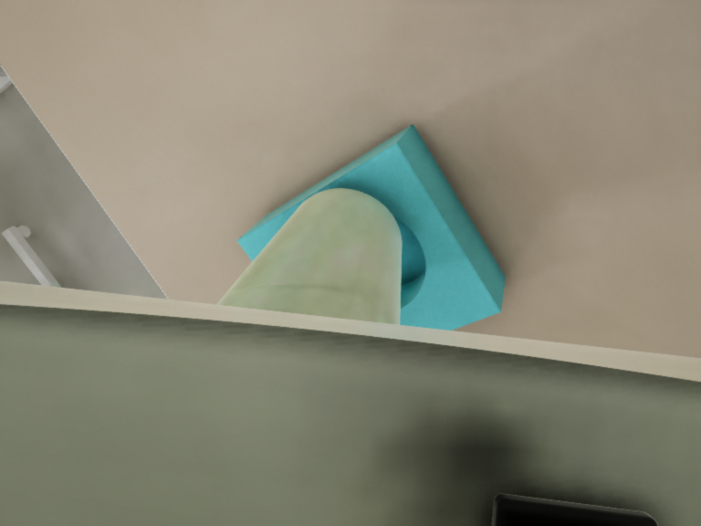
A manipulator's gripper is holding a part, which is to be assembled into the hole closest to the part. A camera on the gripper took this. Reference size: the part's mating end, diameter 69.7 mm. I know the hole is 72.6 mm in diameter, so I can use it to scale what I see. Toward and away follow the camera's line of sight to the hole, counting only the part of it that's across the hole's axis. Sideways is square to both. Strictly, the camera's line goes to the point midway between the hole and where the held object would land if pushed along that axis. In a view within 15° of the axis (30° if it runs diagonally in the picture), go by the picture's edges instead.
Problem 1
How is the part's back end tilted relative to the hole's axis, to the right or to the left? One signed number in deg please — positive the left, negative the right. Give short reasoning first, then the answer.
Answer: Leading end at x=345, y=240
50 mm back along its center line: x=327, y=287
If it were straight, that would be at x=313, y=282
The difference has a component of 14.3 px to the right
At about 2.03 px/mm, that's 14.3 / 2.03 = 7.0 mm
Its back end leans asin(7.0 / 50) = 8° that way, so its leading end points to the left
Final answer: -8

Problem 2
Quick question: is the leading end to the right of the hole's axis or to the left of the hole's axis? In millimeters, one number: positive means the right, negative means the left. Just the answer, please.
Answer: -17.4

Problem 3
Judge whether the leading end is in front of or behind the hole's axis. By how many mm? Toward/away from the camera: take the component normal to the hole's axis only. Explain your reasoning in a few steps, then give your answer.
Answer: Leading end at x=345, y=240, hole at x=366, y=262
Gap along the axis ≈ 11.6 mm
Pushed straight in, it lands at x=351, y=231
Its miss has a component of 17.0 px toward the viewer
Scale that way ≈ 1.43 px/mm
Offset = 17.0 / 1.43 = 11.9 mm
Final answer: in front, 11.9 mm

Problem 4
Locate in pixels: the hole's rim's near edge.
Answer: x=397, y=218

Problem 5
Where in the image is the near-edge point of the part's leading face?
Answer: x=373, y=196

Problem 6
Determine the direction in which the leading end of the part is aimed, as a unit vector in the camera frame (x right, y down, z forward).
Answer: [0.17, -0.50, 0.85]

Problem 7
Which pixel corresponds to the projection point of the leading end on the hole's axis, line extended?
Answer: x=360, y=271

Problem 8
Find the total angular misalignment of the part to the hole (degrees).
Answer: 9°

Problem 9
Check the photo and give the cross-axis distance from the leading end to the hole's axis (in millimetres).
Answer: 21.1 mm
